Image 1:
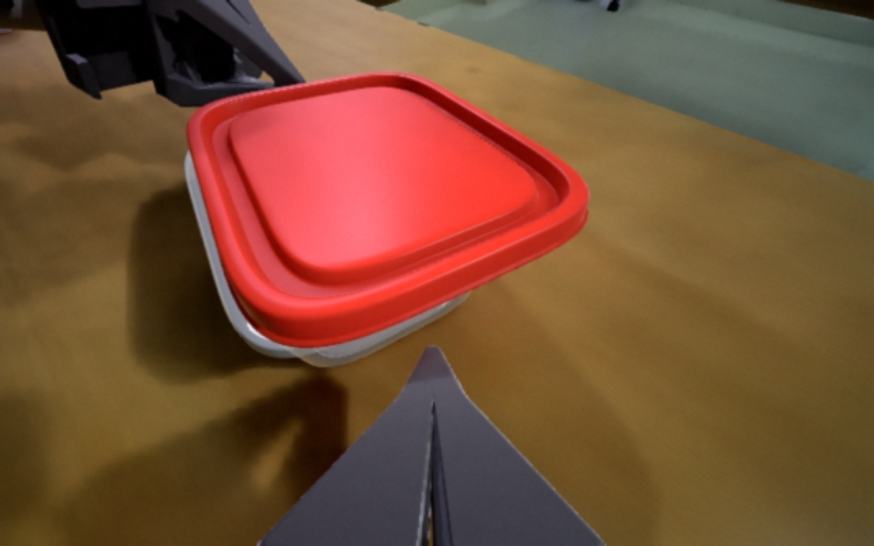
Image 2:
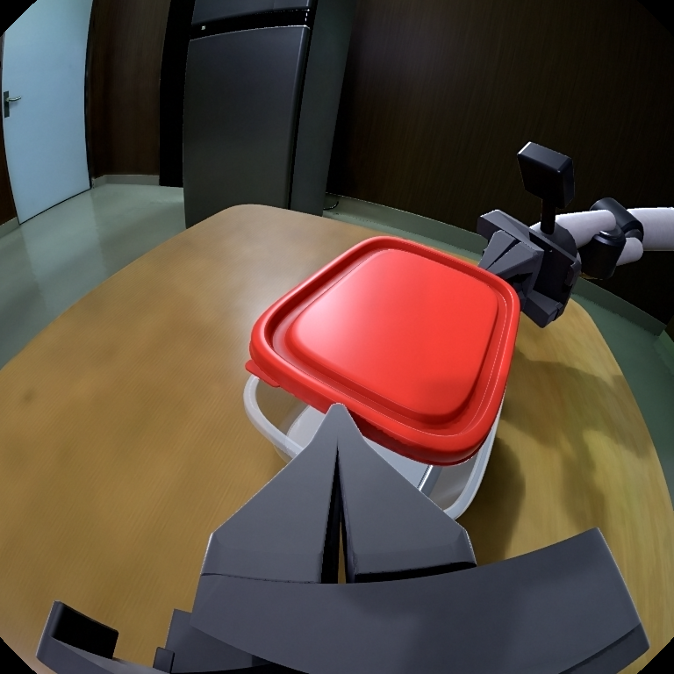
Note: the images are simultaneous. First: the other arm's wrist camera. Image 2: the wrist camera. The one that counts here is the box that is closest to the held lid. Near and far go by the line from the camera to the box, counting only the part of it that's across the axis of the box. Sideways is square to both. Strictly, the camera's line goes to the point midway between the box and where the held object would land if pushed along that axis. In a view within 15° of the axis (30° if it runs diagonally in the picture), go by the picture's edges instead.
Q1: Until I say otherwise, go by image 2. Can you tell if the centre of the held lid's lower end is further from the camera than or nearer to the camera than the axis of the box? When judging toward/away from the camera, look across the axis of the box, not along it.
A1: further
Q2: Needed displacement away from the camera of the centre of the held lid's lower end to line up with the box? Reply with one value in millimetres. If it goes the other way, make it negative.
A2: -18.6
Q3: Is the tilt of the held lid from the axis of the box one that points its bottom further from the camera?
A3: yes
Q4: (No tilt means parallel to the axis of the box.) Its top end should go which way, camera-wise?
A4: Away from the camera.
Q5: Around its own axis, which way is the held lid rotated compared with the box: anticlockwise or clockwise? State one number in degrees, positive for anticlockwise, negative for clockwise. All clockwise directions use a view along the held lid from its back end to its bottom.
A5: -0.2
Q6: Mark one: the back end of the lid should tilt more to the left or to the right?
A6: right
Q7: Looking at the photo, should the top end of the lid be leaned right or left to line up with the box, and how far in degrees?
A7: Right, 3.7°
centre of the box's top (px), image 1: x=336, y=182
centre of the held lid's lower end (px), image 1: x=367, y=163
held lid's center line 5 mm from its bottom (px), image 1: x=366, y=151
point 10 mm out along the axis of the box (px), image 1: x=331, y=163
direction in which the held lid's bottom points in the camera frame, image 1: [-0.02, 0.69, 0.72]
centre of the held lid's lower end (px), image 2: x=408, y=318
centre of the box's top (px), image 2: x=404, y=366
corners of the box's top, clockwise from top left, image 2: x=216, y=396, x=371, y=274, x=514, y=344, x=459, y=549
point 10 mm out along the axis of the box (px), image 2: x=410, y=353
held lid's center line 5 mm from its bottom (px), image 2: x=410, y=311
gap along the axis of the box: 17.1 mm
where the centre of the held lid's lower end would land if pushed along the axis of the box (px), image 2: x=400, y=341
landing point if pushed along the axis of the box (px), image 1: x=372, y=196
